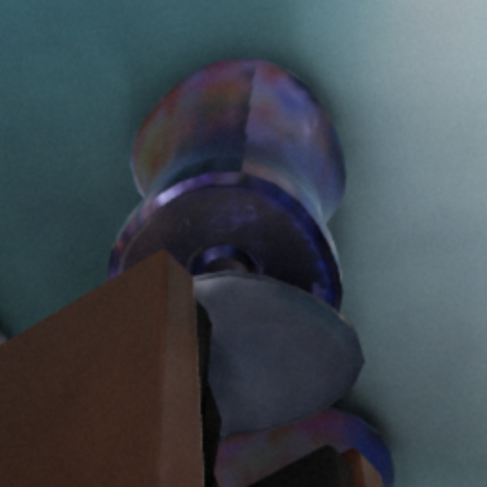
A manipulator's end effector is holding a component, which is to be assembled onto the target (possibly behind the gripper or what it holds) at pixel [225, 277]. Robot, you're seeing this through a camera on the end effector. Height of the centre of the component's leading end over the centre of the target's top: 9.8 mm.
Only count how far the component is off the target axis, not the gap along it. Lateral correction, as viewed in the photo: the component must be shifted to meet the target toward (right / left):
Left
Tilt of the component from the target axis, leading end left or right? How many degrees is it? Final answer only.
left, 4.9°
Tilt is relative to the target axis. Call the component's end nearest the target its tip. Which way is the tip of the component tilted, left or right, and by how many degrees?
Left, 4.9 degrees
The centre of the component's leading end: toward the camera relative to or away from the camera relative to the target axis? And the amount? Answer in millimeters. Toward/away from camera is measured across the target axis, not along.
0 mm
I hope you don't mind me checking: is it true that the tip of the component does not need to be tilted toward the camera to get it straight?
Yes
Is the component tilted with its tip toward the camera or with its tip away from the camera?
It's tilted 3.0° with its tip toward the camera.
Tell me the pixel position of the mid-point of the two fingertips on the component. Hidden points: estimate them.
[157, 440]
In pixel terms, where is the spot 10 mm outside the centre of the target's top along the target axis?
[216, 351]
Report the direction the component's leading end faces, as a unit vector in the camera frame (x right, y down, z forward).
[0.03, -0.49, 0.87]
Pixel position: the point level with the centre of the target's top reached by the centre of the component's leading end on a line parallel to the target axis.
[254, 277]
